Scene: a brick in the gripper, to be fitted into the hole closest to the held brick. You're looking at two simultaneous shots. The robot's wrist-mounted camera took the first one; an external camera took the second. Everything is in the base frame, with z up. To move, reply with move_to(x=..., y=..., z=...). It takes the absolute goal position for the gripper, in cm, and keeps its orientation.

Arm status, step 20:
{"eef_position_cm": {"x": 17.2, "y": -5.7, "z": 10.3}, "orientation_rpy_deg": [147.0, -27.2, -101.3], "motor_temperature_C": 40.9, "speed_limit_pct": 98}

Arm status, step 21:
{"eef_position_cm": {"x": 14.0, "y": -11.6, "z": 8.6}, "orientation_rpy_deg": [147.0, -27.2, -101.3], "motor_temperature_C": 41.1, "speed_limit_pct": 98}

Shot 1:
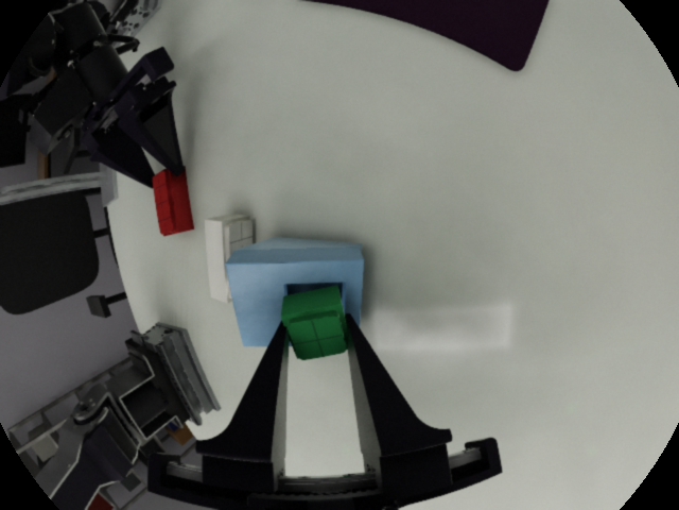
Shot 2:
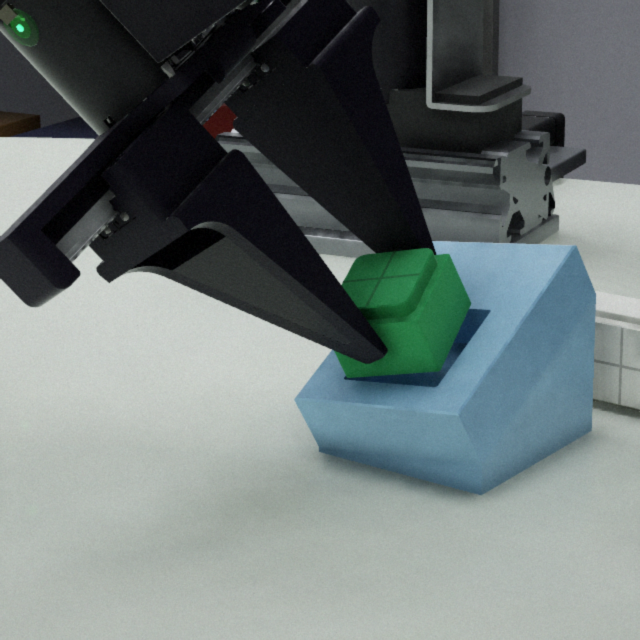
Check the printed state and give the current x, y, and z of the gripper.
{"x": 14.0, "y": -11.6, "z": 8.6}
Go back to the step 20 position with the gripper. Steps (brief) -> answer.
Now at {"x": 14.0, "y": -11.6, "z": 8.6}
Move by {"x": 3.2, "y": 5.9, "z": 1.7}
x: 14.0 + 3.2 = 17.2
y: -11.6 + 5.9 = -5.7
z: 8.6 + 1.7 = 10.3
Answer: move_to(x=17.2, y=-5.7, z=10.3)
